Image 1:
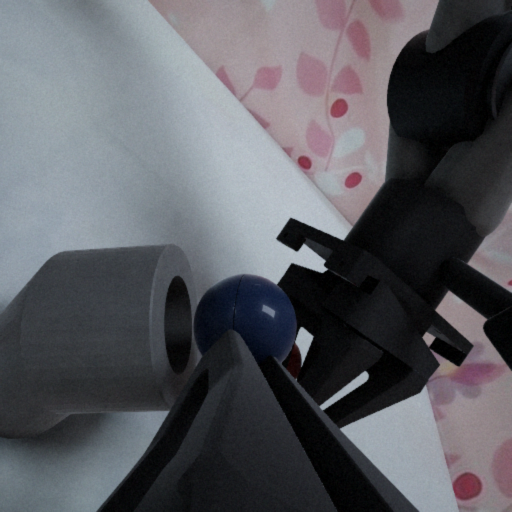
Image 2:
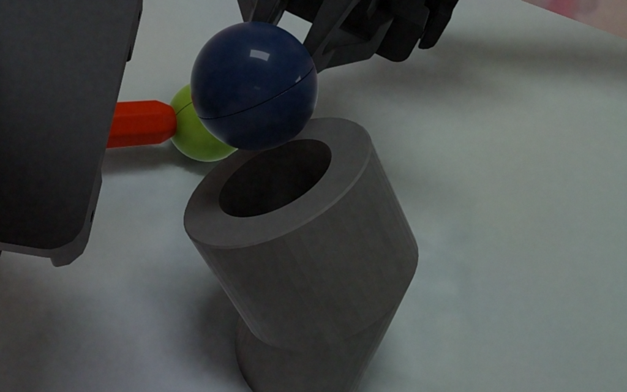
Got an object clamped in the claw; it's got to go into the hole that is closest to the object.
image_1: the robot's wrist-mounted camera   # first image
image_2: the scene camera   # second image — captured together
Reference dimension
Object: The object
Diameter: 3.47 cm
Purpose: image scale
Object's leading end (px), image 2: (279, 142)
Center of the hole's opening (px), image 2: (274, 176)
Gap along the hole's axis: 7.7 mm
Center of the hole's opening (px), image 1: (179, 324)
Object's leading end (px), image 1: (196, 323)
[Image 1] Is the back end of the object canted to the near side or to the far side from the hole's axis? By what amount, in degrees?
5° to the near side
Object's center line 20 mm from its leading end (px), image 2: (250, 78)
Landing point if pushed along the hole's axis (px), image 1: (174, 324)
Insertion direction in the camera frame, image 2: [0.40, 0.76, 0.51]
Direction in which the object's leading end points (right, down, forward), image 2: [0.37, 0.83, 0.41]
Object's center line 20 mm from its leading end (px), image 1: (252, 325)
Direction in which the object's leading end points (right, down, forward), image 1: [-0.98, 0.00, 0.18]
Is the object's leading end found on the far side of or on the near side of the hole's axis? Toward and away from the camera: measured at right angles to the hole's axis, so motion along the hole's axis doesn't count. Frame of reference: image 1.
Near side
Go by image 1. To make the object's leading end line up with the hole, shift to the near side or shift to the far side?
Far side
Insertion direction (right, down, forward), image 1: [-0.99, 0.06, 0.08]
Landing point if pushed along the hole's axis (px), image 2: (290, 163)
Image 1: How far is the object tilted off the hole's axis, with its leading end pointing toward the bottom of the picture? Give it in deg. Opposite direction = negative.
-5
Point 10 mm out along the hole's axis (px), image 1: (206, 322)
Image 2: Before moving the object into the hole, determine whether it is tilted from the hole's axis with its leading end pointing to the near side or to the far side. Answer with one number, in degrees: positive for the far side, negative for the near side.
-6
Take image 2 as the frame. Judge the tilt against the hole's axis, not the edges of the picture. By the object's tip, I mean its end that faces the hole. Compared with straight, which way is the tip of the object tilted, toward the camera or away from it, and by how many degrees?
Toward the camera, 6°
